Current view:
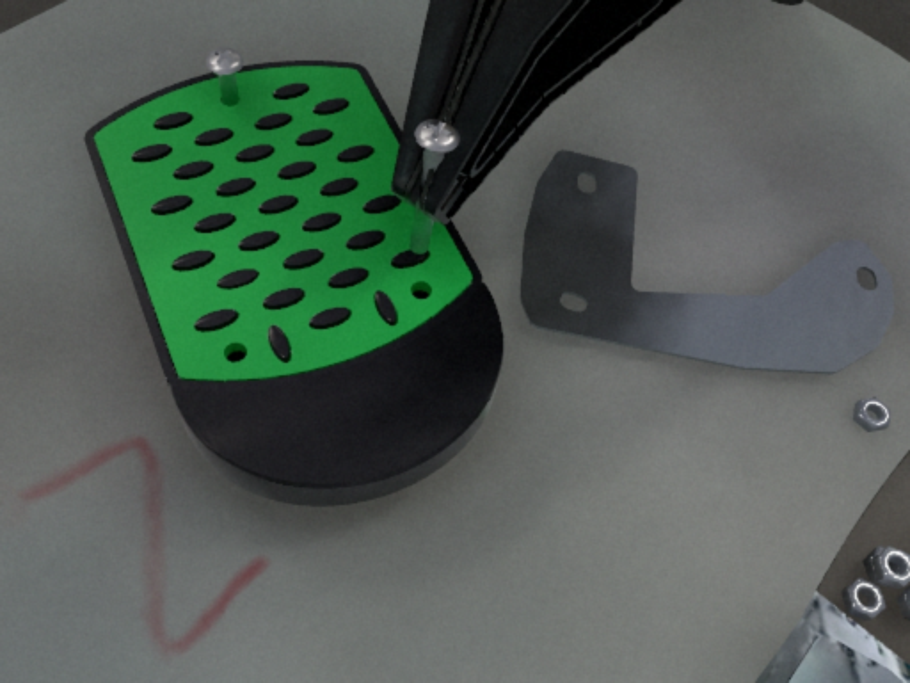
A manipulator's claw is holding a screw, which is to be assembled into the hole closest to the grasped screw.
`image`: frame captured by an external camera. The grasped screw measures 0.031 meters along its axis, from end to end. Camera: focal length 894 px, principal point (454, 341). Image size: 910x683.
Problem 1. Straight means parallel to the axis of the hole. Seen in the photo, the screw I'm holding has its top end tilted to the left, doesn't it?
No
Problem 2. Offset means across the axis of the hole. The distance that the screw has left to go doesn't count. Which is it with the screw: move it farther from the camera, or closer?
Move it closer to the camera, 7.4 mm.
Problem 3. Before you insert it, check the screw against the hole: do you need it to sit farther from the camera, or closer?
Closer
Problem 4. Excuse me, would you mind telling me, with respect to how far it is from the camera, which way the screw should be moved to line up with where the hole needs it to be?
Nearer the camera
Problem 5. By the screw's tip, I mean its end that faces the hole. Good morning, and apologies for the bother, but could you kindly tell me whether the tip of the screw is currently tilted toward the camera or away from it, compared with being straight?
Toward
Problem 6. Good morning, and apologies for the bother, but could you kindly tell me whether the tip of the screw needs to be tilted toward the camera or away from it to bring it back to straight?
Away
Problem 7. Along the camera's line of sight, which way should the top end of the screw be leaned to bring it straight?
Toward the camera
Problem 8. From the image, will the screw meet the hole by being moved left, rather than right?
No
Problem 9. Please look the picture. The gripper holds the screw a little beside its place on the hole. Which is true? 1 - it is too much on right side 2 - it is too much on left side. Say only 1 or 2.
2
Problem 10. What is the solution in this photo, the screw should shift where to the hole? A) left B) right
B
